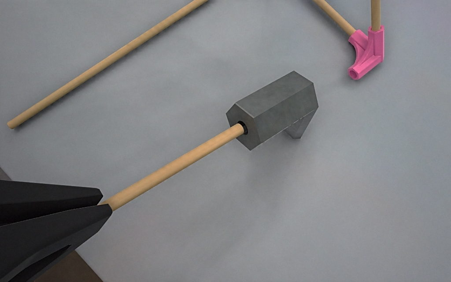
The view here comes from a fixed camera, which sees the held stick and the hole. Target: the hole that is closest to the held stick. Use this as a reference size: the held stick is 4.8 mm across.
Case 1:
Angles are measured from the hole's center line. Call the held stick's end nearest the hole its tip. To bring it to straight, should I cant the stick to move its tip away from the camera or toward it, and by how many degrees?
Tip away from the camera, 4°

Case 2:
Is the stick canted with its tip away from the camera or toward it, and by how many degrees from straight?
Tip toward the camera, 4°

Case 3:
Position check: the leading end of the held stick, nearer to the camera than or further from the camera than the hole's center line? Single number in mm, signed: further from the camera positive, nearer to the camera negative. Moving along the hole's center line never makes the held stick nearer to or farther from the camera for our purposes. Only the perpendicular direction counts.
-3

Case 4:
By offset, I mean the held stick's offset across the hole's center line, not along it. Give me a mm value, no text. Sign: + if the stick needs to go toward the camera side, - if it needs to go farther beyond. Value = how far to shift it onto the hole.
-3
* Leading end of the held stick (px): (240, 128)
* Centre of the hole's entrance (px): (242, 127)
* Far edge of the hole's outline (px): (239, 129)
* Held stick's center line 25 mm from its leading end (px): (190, 157)
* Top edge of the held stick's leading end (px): (237, 123)
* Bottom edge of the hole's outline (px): (246, 134)
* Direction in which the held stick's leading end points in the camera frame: [0.80, -0.47, 0.38]
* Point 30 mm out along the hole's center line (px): (184, 162)
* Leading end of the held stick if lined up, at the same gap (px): (238, 130)
